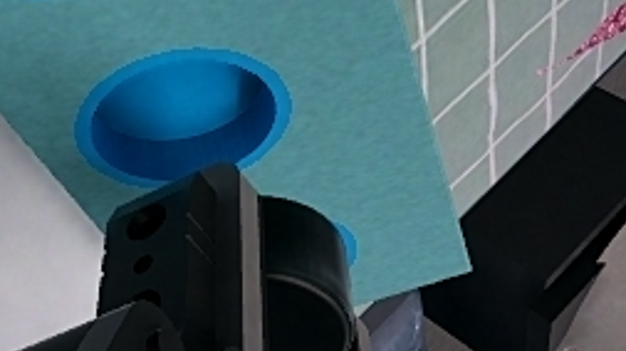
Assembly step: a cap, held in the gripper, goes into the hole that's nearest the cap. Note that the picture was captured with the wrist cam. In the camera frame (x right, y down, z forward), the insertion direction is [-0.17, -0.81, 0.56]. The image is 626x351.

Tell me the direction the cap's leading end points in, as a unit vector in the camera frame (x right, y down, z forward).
[-0.02, -0.69, 0.72]
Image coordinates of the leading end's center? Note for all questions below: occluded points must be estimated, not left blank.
[253, 261]
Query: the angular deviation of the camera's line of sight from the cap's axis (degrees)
48 deg
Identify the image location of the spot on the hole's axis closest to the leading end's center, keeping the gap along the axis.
[211, 269]
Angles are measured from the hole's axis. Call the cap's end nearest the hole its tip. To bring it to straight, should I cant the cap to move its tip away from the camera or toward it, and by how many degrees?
Tip toward the camera, 12°
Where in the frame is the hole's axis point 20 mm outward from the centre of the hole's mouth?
[201, 215]
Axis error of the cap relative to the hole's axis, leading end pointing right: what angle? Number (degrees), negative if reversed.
7
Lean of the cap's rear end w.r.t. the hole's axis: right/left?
left
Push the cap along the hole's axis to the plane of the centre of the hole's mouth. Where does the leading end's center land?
[222, 117]
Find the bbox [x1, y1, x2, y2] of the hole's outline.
[90, 59, 276, 180]
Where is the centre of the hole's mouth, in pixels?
[184, 124]
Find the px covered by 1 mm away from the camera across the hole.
3.5
